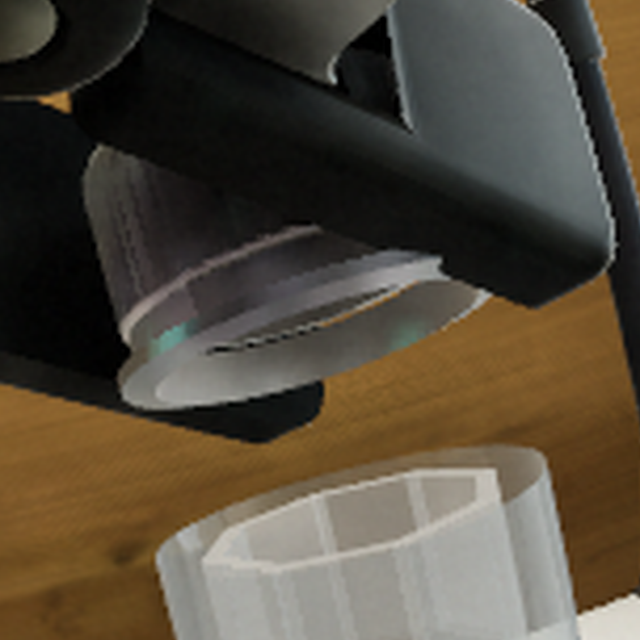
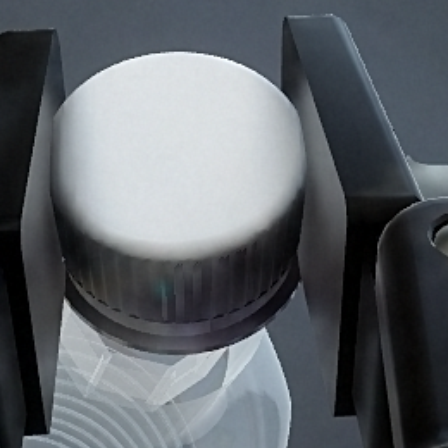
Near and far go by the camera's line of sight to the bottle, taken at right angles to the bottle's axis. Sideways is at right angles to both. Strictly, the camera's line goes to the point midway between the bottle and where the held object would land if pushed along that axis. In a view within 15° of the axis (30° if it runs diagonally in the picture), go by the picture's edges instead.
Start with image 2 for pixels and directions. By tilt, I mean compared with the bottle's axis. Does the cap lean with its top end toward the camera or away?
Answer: away
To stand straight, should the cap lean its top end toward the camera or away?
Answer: toward
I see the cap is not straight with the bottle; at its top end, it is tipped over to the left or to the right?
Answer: It is tipped to the left.
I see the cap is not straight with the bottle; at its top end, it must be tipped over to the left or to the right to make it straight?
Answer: It must be tipped to the right.
